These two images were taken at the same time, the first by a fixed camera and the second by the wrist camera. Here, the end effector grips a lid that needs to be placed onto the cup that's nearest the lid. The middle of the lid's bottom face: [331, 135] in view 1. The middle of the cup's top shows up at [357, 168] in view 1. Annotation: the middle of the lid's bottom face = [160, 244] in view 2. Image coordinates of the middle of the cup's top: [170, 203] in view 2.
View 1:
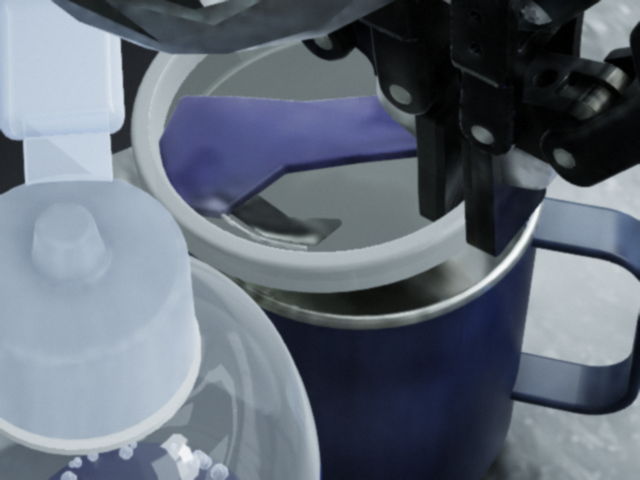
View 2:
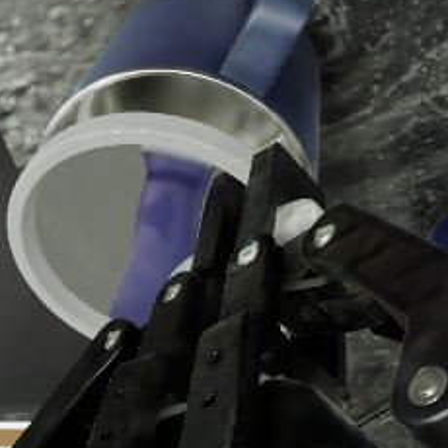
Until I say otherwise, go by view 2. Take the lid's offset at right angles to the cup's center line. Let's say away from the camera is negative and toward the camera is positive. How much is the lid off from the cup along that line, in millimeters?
-6.2 mm
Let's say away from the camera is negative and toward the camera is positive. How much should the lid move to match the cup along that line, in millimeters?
+6.2 mm
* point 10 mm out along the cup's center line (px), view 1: [358, 140]
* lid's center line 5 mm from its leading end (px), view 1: [330, 120]
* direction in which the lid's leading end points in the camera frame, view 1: [0.07, 0.62, 0.78]
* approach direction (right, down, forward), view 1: [-0.01, 0.61, 0.79]
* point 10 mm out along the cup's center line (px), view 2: [164, 222]
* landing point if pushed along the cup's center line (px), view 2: [168, 220]
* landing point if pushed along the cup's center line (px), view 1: [330, 169]
